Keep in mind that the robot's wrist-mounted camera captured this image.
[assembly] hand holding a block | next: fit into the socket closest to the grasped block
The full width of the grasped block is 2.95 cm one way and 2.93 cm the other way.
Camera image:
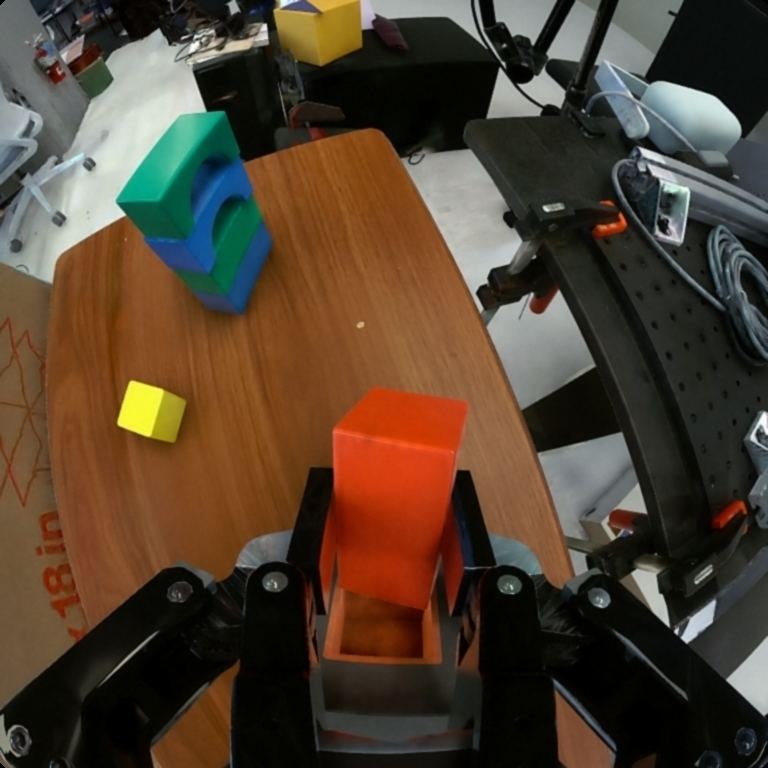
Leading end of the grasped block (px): (394, 569)
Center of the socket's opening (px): (384, 617)
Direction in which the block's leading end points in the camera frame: [-0.04, 0.93, 0.36]
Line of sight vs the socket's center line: 34°
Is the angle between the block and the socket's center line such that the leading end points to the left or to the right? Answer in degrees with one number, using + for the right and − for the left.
0
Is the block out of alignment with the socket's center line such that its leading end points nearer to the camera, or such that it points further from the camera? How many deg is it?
Further, 1°
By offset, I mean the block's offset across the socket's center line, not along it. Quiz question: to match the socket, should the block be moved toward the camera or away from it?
Toward it
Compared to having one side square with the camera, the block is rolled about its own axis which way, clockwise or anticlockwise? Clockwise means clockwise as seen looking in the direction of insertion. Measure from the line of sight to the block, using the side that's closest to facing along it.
Clockwise
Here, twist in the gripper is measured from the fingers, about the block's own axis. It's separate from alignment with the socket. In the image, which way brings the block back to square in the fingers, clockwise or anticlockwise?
anticlockwise
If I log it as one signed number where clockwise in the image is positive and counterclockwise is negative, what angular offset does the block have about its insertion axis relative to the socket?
15°
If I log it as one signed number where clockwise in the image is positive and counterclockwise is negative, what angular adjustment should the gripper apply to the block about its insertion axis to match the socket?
-15°
